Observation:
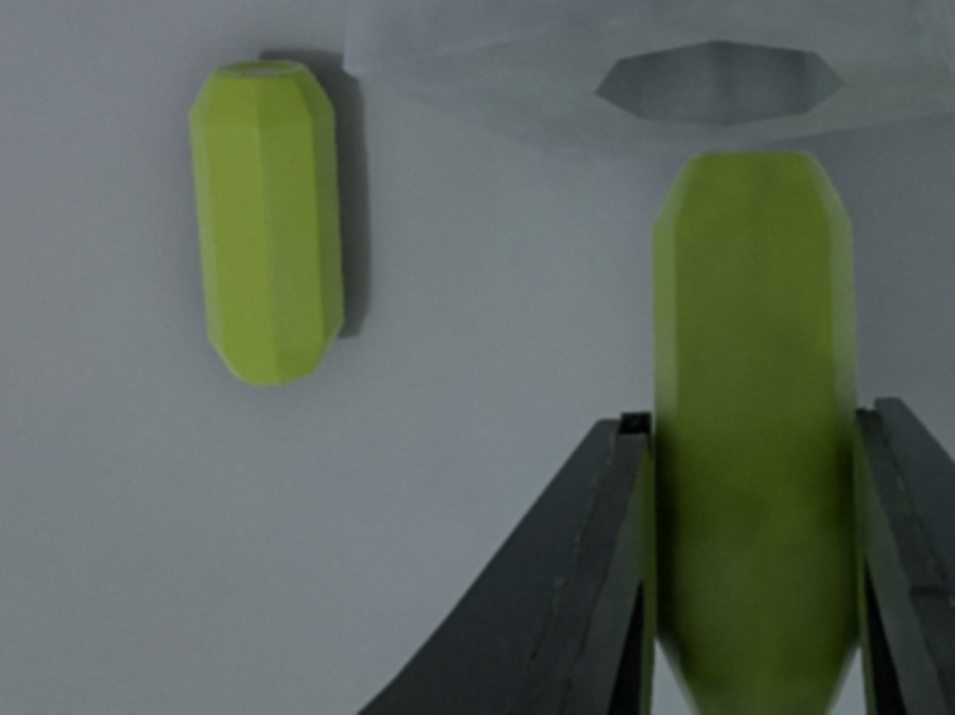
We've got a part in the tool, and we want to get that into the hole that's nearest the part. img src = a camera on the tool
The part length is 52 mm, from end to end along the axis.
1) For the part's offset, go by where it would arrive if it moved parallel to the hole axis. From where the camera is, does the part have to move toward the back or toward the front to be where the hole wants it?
front

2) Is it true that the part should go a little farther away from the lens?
No

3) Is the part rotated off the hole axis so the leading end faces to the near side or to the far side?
near side

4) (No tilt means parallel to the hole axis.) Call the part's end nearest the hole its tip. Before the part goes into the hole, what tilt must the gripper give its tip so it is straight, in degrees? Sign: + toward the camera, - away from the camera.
-11°
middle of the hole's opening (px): (721, 88)
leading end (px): (750, 155)
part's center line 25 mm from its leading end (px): (756, 410)
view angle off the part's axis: 86 degrees
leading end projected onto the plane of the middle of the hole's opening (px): (748, 102)
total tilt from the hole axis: 11 degrees
